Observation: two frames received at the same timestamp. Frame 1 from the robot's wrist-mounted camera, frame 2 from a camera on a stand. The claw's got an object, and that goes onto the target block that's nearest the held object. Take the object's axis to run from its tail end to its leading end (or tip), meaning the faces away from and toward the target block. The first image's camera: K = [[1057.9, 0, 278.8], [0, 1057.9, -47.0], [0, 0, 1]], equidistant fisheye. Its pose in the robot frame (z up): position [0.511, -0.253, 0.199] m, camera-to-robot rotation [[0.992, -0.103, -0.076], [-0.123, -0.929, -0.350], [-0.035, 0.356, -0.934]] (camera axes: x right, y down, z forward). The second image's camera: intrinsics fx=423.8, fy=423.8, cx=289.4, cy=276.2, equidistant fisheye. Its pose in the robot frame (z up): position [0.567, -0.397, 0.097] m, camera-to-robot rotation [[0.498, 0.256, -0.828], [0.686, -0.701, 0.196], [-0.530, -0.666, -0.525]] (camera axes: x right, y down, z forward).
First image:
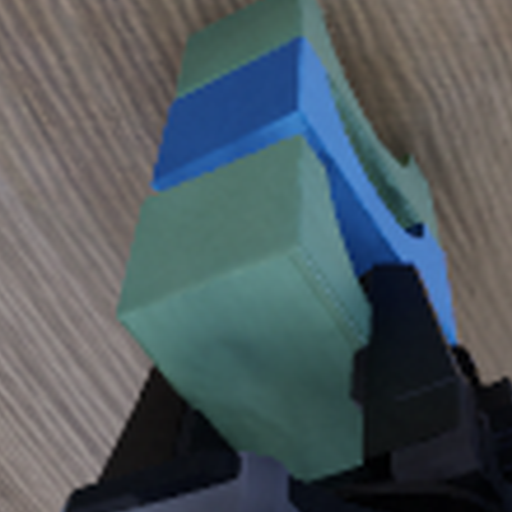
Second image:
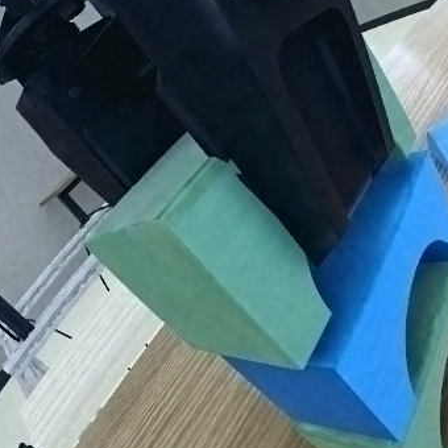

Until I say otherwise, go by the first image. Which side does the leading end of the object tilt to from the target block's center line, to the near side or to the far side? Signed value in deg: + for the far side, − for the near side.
-1

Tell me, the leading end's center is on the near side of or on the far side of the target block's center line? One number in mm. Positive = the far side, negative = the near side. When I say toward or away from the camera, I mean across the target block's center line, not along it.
2.1

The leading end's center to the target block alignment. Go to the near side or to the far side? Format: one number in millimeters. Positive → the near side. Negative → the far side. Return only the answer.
2.1

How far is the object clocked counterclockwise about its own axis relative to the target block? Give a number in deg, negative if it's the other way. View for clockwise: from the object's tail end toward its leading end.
-2

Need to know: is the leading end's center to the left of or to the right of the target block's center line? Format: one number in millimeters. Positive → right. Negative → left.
-0.6
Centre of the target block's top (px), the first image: (311, 272)
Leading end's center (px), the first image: (307, 293)
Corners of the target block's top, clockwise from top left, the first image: (145, 183), (300, 108), (461, 347), (320, 405)
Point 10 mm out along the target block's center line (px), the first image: (311, 309)
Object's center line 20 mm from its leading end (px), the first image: (306, 373)
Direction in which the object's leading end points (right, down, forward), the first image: [0.04, -0.37, 0.93]
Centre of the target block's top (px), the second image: (331, 239)
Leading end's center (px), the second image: (315, 233)
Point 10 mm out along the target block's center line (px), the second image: (306, 202)
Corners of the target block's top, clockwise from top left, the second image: (328, 169), (429, 145), (335, 369), (213, 353)
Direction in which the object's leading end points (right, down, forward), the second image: [0.54, 0.66, 0.53]
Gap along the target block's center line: 3.2 mm
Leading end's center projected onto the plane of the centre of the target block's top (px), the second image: (322, 245)
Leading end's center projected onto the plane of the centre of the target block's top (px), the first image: (308, 282)
